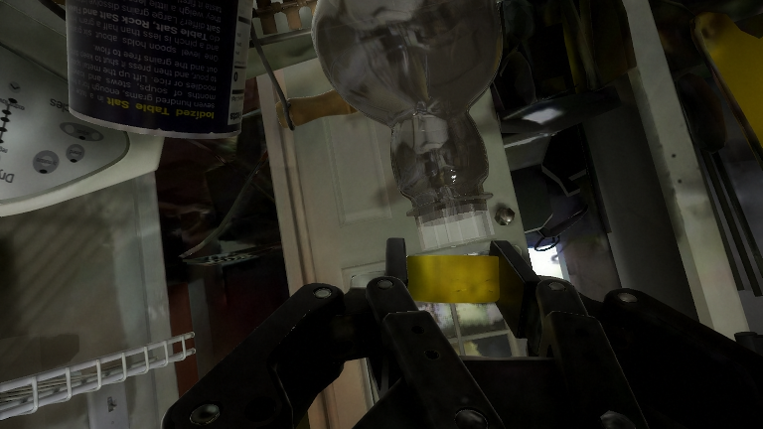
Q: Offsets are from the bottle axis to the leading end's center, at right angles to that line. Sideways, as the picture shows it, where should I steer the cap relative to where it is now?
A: Further right

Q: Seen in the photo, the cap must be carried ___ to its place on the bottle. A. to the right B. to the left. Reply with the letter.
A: A

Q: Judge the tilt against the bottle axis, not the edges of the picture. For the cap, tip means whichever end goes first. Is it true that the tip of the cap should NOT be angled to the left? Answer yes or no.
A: no

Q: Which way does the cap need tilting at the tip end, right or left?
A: Left
